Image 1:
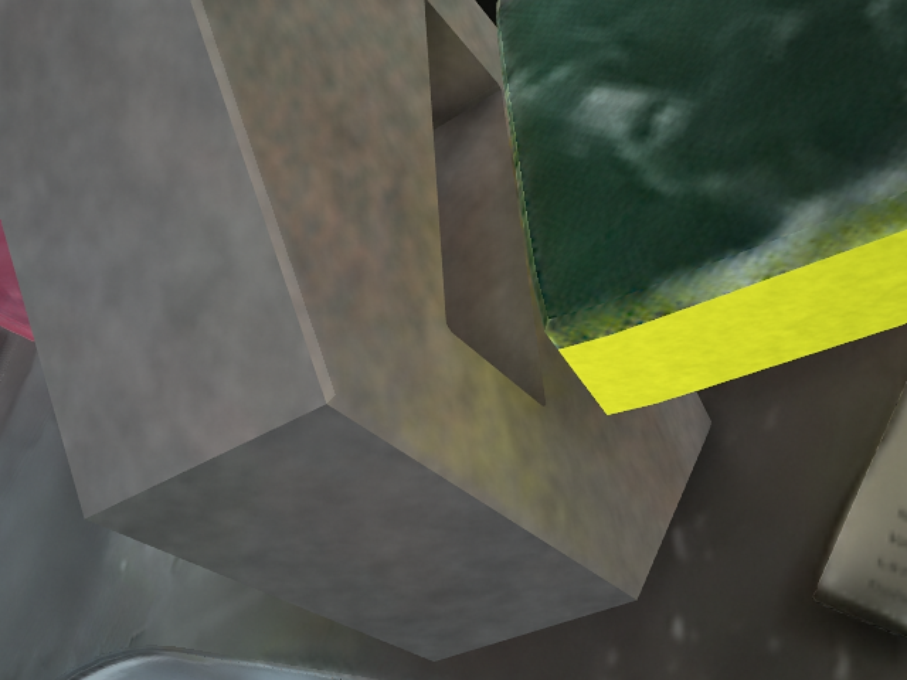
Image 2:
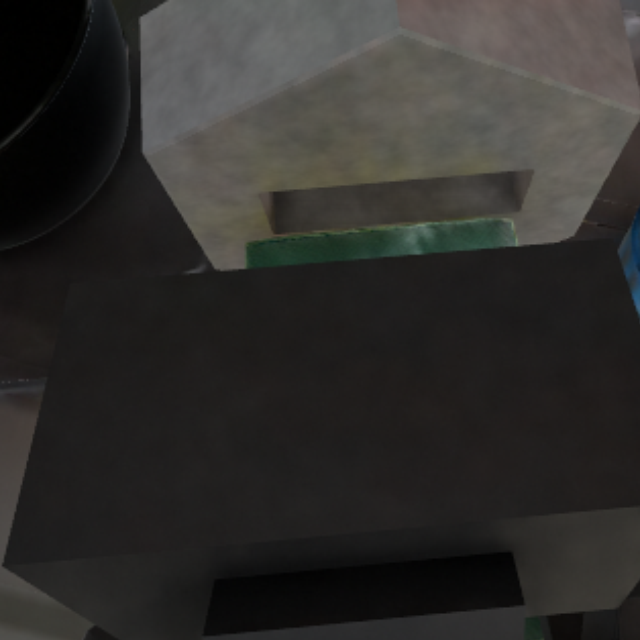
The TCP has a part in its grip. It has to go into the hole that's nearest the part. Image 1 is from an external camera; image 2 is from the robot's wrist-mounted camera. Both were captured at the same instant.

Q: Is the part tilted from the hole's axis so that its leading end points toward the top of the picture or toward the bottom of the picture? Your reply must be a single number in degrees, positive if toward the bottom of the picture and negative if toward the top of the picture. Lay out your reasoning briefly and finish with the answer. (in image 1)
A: Leading end at (540, 190)
50 mm back along its center line: (865, 53)
If it were straight, that would be at (855, 22)
The difference has a component of 33.9 px toward the bottom of the picture
At about 7.28 px/mm, that's 33.9 / 7.28 = 4.7 mm
Its rear end leans asin(4.7 / 50) = 5° that way, so its leading end points toward the top of the picture
Final answer: -5

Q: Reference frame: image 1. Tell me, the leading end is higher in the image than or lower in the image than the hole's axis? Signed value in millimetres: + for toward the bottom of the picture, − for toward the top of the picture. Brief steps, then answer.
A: Leading end at (540, 190), hole at (479, 183)
Gap along the axis ≈ 9.8 mm
Pushed straight in, it lands at (489, 217)
Its miss has a component of 34.8 px toward the bottom of the picture
Scale that way ≈ 6.15 px/mm
Offset = 34.8 / 6.15 = 5.7 mm
Final answer: 5.7

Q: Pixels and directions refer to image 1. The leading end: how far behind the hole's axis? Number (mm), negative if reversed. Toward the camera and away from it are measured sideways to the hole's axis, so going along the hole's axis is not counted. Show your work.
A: Image 1: leading end at (540, 190), hole at (479, 183)
Image 2: leading end at (379, 239), hole at (398, 203)
Let g be the gap along the axis, d the offset away from image 1's camera, and s the offset downward in image 1
s ≈ 5.7 mm
In image 1 it looks 8.0 mm out along the axis: 0.94 g + 0.34 d - 0.01 s = 8.0
In image 2 it looks -6.4 mm across the axis (right is positive): 0.71 d - 0.7 s = -6.4
Solving: g = 9.8 mm, d = -3.4 mm
Final answer: -3.4

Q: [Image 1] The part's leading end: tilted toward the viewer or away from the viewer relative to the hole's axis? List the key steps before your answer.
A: If it were straight, the part would be seen about 73° from end-on
It's seen about 78° from end-on
Its rear end leans 78 - 73 = 5° away from the viewer, so its leading end points toward the viewer
Final answer: Toward

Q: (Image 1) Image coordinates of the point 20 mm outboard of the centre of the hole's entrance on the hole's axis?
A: (585, 124)

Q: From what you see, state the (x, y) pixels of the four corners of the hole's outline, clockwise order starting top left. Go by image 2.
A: (257, 192), (535, 168), (519, 212), (273, 234)

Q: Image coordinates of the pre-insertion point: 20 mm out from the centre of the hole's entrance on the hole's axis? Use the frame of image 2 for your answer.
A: (405, 267)

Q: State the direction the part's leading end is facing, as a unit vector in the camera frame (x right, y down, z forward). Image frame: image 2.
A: [-0.11, -0.99, 0.13]

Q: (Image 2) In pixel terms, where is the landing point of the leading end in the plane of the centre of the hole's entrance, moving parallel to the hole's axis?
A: (376, 208)
